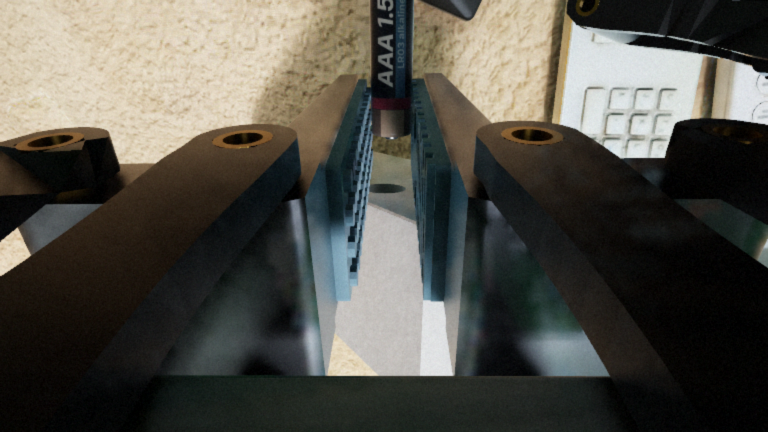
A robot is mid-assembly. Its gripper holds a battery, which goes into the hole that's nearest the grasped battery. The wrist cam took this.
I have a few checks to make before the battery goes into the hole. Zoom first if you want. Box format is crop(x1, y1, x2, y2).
crop(220, 0, 560, 340)
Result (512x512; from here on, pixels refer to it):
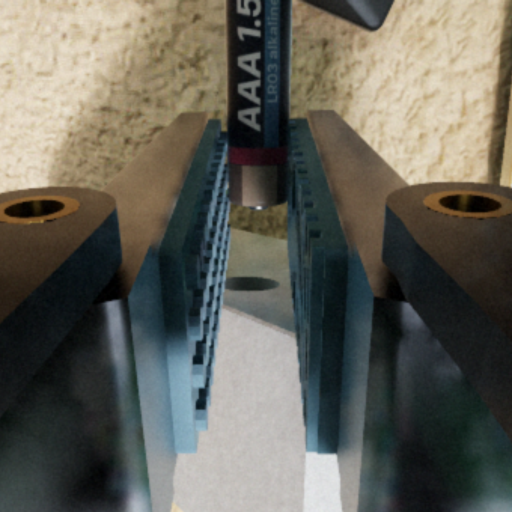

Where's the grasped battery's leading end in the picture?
[258, 208]

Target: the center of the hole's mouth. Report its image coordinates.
[247, 283]

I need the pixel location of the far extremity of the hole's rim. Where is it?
[247, 276]

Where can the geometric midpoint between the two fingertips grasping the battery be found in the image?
[258, 187]

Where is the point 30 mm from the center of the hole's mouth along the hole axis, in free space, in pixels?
[249, 116]

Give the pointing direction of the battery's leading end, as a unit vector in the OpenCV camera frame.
[0.00, 0.93, 0.36]

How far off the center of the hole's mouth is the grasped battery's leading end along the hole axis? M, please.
0.0148 m

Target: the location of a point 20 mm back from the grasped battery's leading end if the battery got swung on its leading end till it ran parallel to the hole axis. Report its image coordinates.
[260, 84]

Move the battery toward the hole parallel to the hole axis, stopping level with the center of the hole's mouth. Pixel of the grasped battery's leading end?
[256, 292]

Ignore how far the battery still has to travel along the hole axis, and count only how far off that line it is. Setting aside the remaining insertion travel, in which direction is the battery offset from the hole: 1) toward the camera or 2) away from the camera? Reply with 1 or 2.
1

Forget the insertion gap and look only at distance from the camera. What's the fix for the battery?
Move it away from the camera.

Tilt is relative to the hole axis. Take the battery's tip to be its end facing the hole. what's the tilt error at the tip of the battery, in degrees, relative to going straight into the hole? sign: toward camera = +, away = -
-5°

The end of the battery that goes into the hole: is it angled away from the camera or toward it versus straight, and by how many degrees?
Away from the camera, 5°

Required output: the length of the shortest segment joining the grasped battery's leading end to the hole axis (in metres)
0.0076
